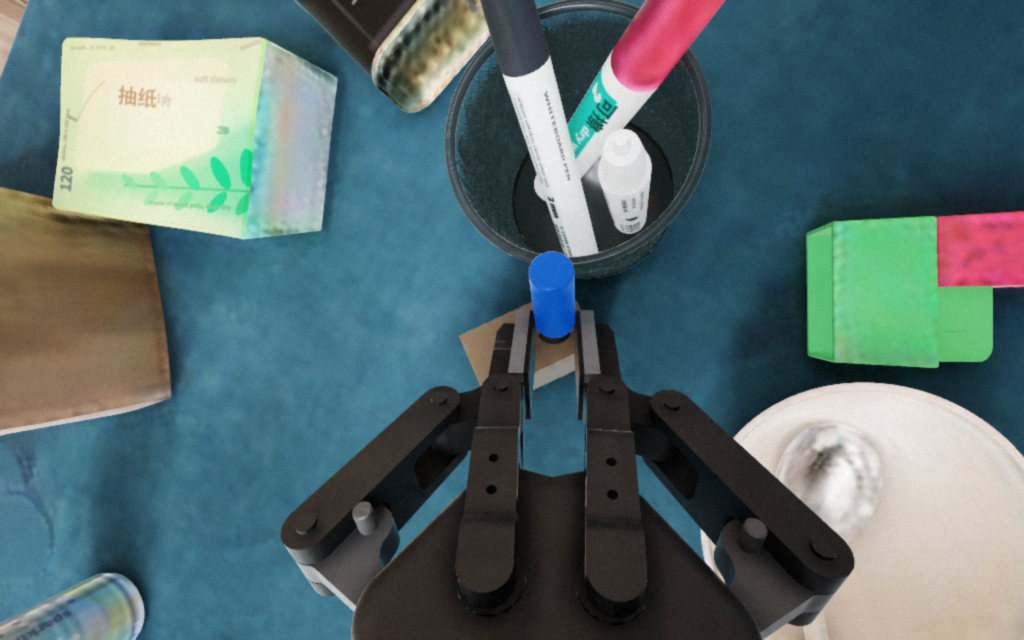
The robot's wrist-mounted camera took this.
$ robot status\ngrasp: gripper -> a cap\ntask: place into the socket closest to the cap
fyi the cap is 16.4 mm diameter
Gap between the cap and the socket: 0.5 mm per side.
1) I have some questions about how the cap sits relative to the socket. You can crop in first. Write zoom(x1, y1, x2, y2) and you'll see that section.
zoom(500, 250, 660, 410)
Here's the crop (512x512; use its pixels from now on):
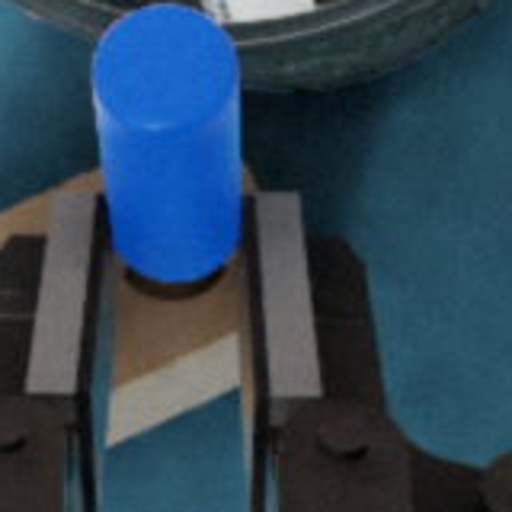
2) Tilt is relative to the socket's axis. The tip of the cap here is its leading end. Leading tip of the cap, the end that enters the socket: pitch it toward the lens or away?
Away
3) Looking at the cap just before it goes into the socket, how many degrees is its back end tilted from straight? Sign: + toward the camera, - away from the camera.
-3.7°
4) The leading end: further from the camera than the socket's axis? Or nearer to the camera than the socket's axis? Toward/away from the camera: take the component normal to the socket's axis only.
nearer
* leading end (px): (175,220)
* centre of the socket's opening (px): (172,242)
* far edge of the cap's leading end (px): (170,160)
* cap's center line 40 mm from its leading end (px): (164,72)
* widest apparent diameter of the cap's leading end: 133 px
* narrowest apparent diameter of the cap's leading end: 122 px
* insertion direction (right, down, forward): [0.11, 0.30, 0.95]
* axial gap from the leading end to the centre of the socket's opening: 26.9 mm
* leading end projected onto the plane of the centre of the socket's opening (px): (179,279)
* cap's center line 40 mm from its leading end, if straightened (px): (166,96)
